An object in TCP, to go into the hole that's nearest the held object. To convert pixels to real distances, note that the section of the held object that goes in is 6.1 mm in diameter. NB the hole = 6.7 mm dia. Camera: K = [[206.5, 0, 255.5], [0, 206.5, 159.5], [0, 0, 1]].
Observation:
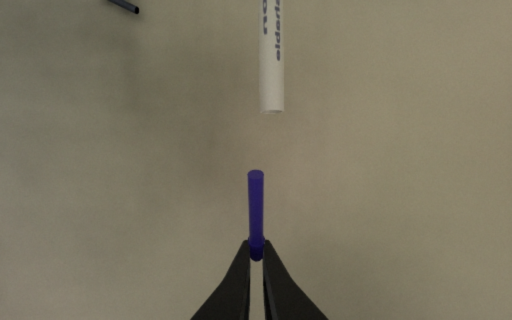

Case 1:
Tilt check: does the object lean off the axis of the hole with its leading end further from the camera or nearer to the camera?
Nearer

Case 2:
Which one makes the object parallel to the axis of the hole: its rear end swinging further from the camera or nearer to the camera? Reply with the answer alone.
Nearer

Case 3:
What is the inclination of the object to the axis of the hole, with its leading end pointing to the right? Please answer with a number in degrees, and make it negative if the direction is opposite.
2

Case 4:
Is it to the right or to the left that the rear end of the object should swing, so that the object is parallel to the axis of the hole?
Right

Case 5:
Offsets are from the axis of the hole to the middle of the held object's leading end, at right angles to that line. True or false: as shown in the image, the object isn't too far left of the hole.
False
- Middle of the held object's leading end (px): (255, 174)
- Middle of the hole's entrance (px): (271, 111)
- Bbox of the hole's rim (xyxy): [261, 110, 282, 113]
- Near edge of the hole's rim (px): (272, 110)
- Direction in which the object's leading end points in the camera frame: [-0.01, -0.85, -0.53]
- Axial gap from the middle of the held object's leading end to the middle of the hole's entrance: 2.16 cm
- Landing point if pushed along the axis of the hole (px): (254, 113)
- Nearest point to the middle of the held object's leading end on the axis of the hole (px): (272, 175)
